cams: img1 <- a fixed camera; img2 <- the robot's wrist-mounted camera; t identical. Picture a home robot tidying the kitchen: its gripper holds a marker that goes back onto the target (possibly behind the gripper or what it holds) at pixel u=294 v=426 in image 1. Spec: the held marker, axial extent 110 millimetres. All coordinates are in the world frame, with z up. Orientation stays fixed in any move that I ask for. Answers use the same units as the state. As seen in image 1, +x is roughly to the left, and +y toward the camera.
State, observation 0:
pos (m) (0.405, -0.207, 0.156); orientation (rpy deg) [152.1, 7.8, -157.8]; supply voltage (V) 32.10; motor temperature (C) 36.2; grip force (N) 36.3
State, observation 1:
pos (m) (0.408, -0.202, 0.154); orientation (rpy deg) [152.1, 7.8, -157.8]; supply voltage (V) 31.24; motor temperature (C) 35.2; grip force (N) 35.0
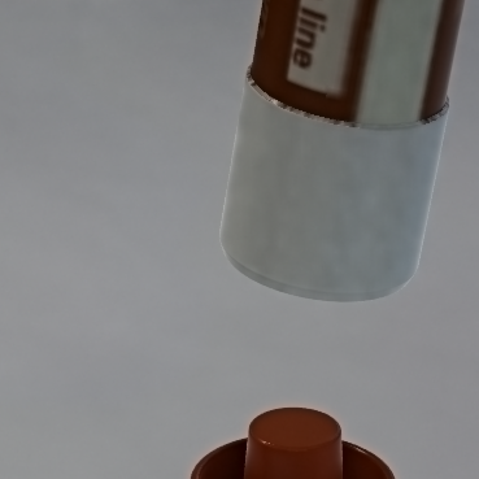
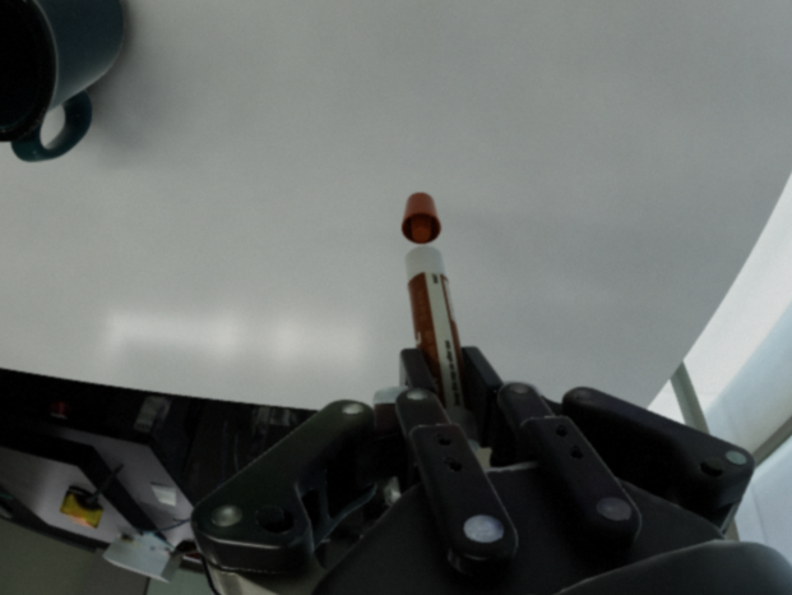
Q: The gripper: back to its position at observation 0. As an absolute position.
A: (0.405, -0.207, 0.156)

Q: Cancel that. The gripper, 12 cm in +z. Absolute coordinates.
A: (0.408, -0.202, 0.274)

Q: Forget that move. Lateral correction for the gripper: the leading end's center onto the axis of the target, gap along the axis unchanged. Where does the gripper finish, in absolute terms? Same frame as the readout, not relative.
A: (0.409, -0.203, 0.154)
